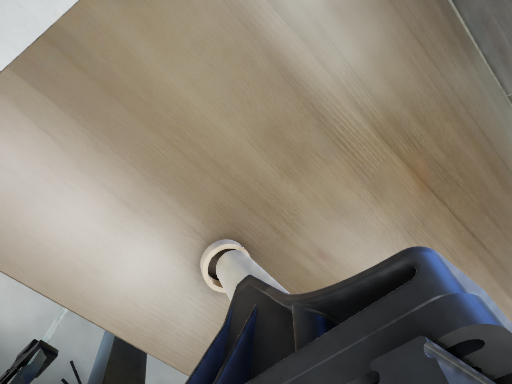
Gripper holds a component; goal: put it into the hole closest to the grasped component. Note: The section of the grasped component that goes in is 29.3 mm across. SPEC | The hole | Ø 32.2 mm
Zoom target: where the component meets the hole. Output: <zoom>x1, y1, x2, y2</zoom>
<zoom>170, 190, 270, 290</zoom>
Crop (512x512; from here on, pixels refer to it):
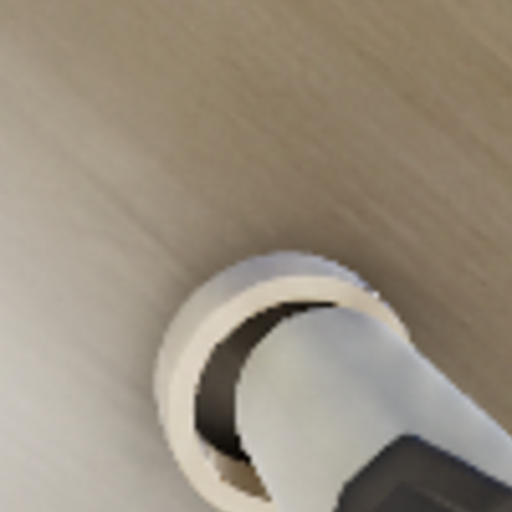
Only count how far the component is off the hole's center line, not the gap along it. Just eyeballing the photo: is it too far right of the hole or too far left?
It's too far right.
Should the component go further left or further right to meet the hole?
left
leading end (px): (326, 397)
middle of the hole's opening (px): (297, 401)
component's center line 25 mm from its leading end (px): (367, 451)
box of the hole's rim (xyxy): [194, 301, 396, 500]
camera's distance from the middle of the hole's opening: 23.0 cm
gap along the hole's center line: 0.0011 m
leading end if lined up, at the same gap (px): (299, 403)
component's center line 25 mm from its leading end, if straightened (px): (370, 459)
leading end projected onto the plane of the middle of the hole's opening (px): (324, 395)
